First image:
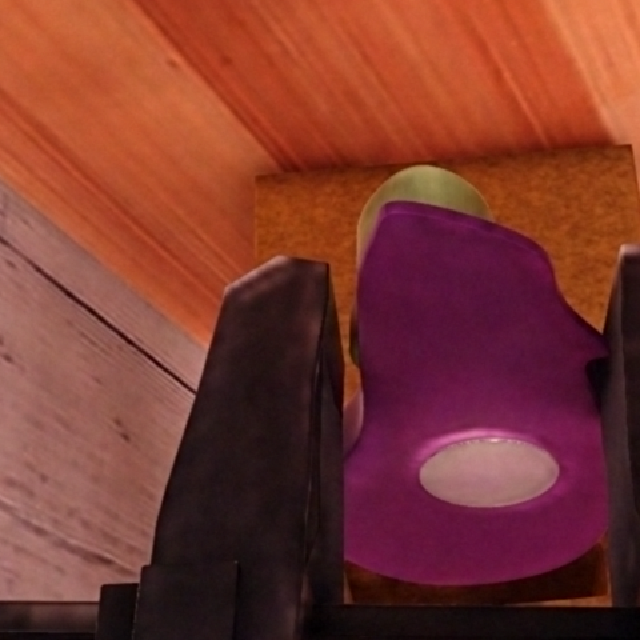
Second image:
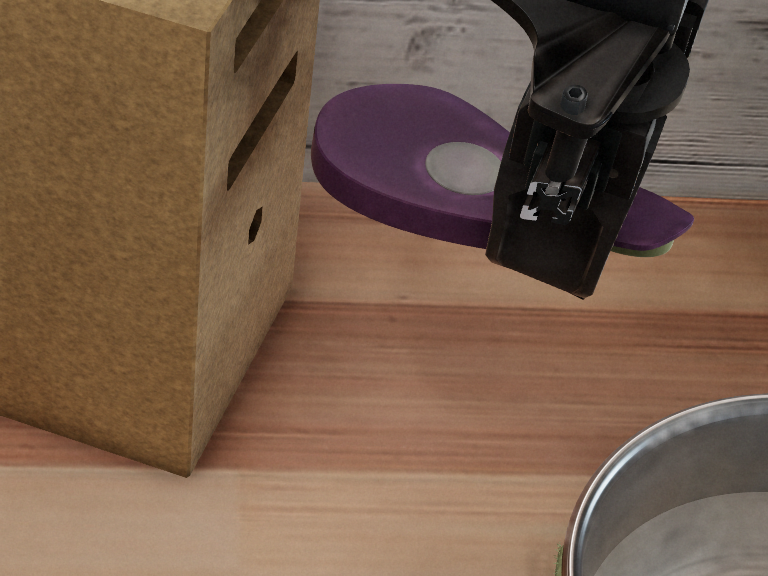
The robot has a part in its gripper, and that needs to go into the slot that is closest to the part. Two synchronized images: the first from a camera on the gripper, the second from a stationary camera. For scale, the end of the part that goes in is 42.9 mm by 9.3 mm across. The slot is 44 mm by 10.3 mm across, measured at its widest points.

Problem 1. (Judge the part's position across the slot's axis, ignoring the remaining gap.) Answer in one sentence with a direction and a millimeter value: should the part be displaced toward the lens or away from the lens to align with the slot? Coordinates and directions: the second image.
It should be displaced 0.9 mm away from the lens.
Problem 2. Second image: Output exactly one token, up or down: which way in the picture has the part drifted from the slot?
up
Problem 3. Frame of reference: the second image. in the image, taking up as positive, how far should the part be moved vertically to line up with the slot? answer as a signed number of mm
-2.2 mm
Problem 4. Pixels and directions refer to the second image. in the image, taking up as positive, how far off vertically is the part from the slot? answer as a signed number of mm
+2.2 mm
